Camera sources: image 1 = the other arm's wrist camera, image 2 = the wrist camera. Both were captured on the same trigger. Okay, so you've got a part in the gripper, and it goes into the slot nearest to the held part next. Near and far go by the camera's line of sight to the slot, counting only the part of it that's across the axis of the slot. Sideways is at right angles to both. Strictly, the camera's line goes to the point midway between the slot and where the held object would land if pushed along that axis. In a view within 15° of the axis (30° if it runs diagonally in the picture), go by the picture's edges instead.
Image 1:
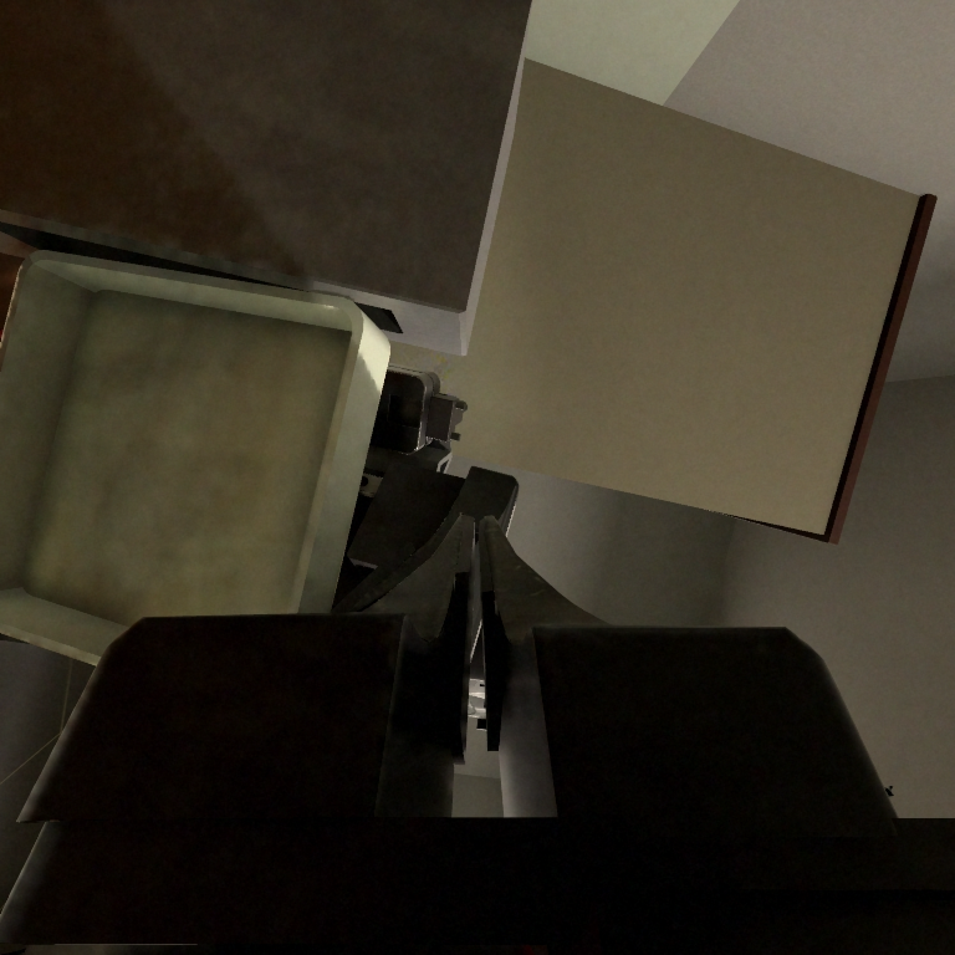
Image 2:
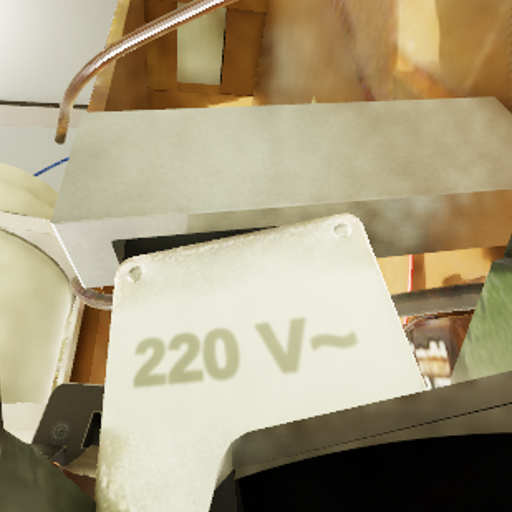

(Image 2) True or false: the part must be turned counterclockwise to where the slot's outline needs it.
False

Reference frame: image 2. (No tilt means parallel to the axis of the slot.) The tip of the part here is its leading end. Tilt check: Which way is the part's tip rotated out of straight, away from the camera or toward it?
The tip is rotated 4° toward the camera.

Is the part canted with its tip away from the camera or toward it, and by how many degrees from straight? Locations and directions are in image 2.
Tip toward the camera, 4°

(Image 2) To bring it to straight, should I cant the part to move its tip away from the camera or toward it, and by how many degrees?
Tip away from the camera, 4°

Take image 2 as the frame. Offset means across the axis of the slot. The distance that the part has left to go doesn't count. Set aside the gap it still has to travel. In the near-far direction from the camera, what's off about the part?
It's too near the camera.

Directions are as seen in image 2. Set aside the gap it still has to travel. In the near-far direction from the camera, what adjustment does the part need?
Move it farther from the camera.
